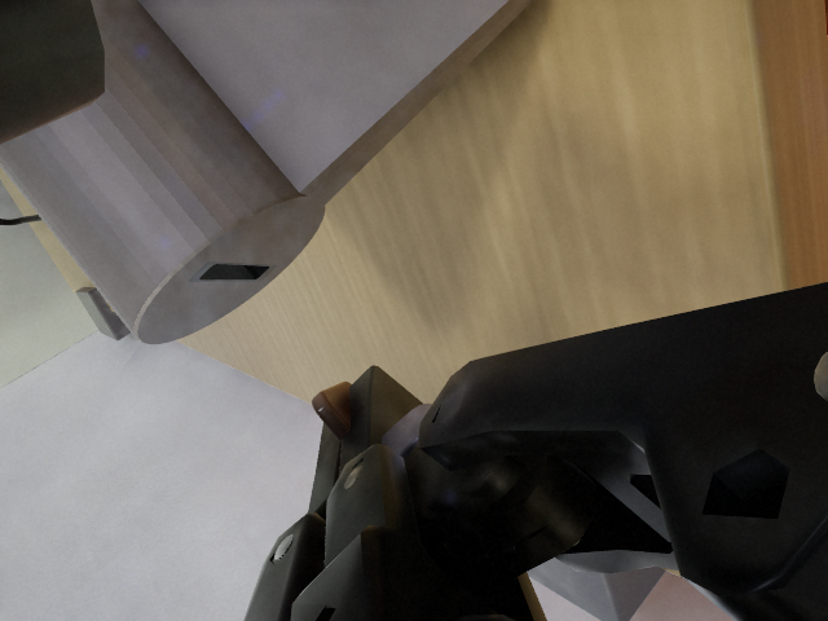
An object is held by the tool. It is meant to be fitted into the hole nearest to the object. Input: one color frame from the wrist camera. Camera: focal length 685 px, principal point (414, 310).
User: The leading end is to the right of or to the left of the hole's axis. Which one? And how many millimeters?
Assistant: left, 0.5 mm

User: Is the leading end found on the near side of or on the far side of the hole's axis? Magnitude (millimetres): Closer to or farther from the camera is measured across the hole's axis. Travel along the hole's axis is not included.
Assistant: near side, 5.1 mm

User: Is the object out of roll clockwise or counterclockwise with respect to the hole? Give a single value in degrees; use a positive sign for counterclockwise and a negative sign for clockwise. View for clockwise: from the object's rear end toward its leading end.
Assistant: -4.2

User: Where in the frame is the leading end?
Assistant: (328, 389)

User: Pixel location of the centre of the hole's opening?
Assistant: (237, 272)

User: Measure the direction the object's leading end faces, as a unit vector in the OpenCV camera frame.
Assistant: [-0.65, -0.75, 0.09]

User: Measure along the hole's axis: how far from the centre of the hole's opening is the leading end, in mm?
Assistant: 29.7 mm

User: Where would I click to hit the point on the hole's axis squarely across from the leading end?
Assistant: (332, 389)

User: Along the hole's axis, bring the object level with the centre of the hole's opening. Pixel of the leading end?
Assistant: (230, 268)
